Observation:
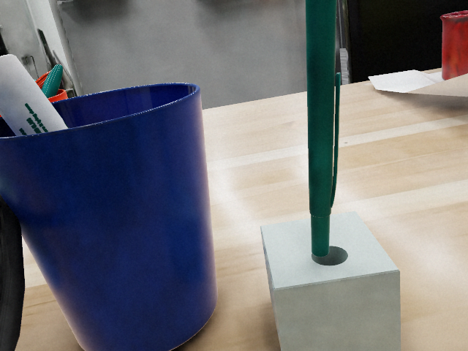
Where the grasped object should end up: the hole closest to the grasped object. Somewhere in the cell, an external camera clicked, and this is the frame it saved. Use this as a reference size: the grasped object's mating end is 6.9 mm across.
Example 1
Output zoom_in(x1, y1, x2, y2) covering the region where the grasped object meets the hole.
zoom_in(240, 180, 380, 320)
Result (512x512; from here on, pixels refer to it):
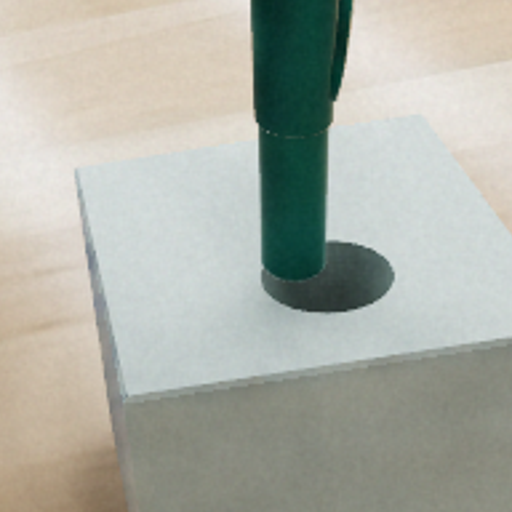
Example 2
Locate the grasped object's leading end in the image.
(293, 265)
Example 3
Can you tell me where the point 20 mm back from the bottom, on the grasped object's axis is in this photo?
(294, 78)
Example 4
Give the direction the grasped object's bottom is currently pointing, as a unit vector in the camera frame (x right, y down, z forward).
[0.08, 0.91, 0.41]
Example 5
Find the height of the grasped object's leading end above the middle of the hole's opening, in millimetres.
1.8 mm
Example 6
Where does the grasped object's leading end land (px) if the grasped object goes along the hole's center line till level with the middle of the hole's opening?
(294, 281)
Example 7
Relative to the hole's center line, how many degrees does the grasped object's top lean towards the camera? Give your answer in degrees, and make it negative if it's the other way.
3
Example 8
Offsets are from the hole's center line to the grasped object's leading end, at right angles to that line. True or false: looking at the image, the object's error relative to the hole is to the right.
False
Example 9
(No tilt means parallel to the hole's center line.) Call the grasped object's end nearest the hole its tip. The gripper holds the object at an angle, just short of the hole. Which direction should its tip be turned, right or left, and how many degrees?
Right, 5 degrees
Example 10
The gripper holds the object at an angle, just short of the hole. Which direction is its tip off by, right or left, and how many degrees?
Left, 5 degrees
